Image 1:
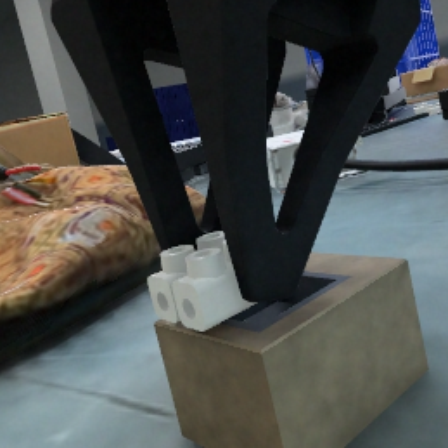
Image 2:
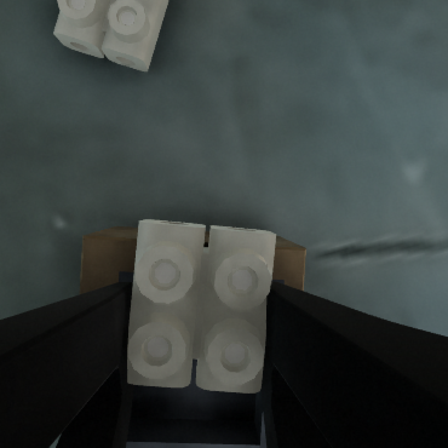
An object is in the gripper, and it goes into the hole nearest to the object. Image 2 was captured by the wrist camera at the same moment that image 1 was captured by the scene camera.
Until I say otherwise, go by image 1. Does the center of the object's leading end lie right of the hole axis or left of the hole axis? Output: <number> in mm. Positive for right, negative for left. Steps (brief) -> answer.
Leading end at x=221, y=303, hole at x=266, y=295
Gap along the axis ≈ 3.6 mm
Pushed straight in, it lands at x=225, y=318
Its miss has a component of 45.4 px left
Scale that way ≈ 4.14 px/mm
Offset = 45.4 / 4.14 = 11.0 mm
Answer: -11.0
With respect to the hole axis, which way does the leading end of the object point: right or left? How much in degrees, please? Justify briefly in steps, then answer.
Leading end at x=221, y=303
10 mm back along its center line: x=212, y=263
If it were straight, that would be at x=211, y=263
The difference has a component of 0.3 px right
At about 4.35 px/mm, that's 0.3 / 4.35 = 0.1 mm
Its rear end leans asin(0.1 / 10) = 1° that way, so its leading end points left
Answer: left, 1°
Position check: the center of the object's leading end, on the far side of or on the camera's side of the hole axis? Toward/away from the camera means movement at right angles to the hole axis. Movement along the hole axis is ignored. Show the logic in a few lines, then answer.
Image 1: leading end at x=221, y=303, hole at x=266, y=295
Image 2: leading end at x=201, y=294, hole at x=197, y=367
Let g be the gap along the axis, d the offset away from image 1's camera, and s the offset to the right in image 1
s ≈ -11.0 mm
In image 1 it looks 0.5 mm out along the axis: 0.94 g + 0.33 d + 0.01 s = 0.5
In image 2 it looks 0.3 mm across the axis (right is positive): 0.78 d - 0.63 s = 0.3
Solving: g = 3.6 mm, d = -8.5 mm
Answer: camera's side
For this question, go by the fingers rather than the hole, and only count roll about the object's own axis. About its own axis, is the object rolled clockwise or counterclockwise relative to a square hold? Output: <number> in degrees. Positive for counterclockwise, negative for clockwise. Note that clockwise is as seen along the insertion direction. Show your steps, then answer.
Across its leading end, its midline runs from x=180, y=325 to x=258, y=285
Square in the fingers, that would run from x=182, y=325 to x=256, y=284
So it's rolled about 5° clockwise
Answer: -5
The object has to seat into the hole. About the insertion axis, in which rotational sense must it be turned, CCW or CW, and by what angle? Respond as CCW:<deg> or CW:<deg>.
CCW:2
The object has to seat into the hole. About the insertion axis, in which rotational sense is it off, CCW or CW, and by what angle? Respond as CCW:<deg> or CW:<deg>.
CW:2
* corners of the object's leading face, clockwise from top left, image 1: x=156, y=317, x=233, y=280, x=287, y=290, x=206, y=333
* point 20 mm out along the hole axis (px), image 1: x=248, y=218
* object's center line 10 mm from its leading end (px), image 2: x=200, y=308
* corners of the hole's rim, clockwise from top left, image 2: x=132, y=288, x=269, y=294, x=260, y=445, x=123, y=441
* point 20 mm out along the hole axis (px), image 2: x=195, y=423
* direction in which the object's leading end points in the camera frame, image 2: [-0.05, -0.01, 1.00]
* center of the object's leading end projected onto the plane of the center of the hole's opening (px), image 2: x=201, y=289
